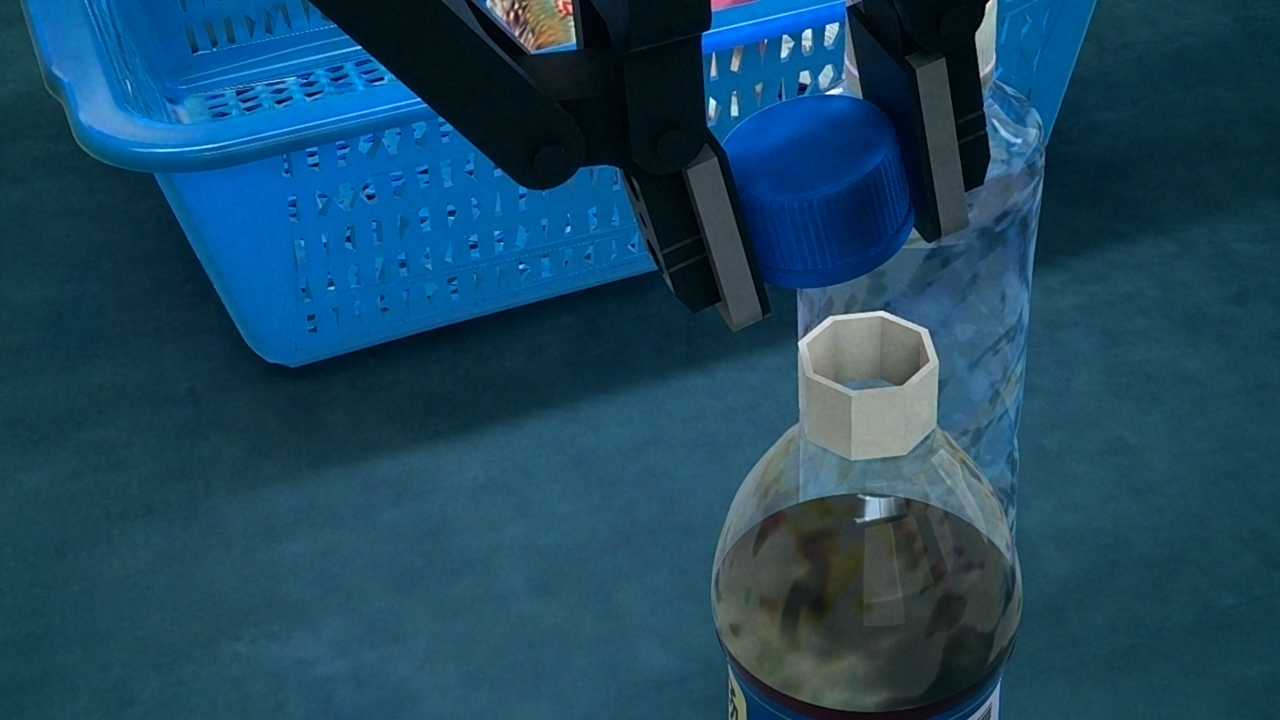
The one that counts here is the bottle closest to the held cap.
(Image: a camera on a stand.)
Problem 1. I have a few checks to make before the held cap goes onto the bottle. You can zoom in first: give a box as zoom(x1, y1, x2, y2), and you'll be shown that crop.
zoom(500, 20, 960, 480)
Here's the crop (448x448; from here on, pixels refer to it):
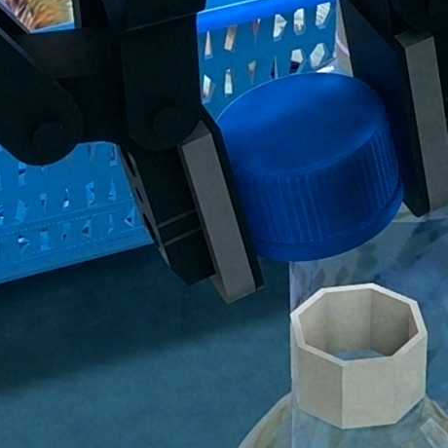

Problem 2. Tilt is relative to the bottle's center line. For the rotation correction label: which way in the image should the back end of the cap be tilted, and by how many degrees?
Right, 10°

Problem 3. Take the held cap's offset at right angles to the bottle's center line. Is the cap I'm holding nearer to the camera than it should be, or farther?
It's nearer than it should be.

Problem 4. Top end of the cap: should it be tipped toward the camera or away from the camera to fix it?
away

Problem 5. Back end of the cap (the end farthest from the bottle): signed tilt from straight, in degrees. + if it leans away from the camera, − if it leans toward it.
-4°

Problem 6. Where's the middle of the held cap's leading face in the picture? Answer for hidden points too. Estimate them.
(315, 204)

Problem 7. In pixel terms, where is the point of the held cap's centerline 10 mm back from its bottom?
(303, 158)

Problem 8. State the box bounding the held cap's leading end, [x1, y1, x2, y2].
[227, 149, 403, 262]

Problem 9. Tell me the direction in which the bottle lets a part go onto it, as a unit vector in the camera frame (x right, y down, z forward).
[0.06, 0.79, 0.61]

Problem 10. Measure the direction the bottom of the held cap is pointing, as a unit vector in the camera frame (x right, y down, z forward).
[0.25, 0.73, 0.63]

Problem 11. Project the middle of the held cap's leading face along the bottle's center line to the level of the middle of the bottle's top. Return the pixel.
(316, 336)

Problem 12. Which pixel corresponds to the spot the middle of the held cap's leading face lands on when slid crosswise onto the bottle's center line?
(358, 191)
